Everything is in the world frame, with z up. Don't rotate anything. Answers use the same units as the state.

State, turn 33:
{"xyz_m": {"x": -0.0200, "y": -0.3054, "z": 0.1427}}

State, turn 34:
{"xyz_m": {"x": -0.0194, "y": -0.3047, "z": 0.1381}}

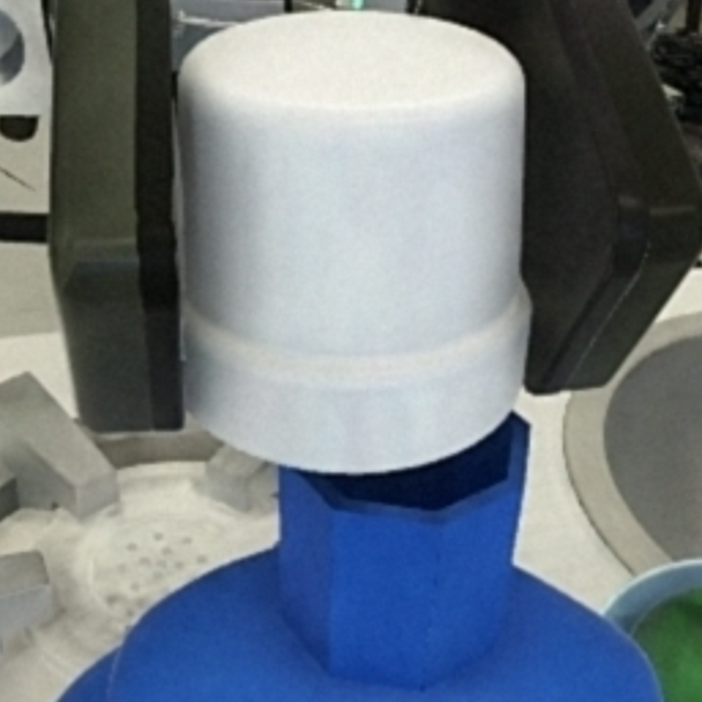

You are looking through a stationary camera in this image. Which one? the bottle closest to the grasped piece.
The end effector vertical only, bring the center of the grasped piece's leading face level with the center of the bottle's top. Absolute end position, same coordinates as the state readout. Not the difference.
{"x": -0.0194, "y": -0.3047, "z": 0.1302}
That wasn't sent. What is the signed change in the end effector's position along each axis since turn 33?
{"x": 0.0006, "y": 0.0007, "z": -0.0046}
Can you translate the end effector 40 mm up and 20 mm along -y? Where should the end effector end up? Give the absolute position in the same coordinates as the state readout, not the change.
{"x": -0.0194, "y": -0.3247, "z": 0.1781}
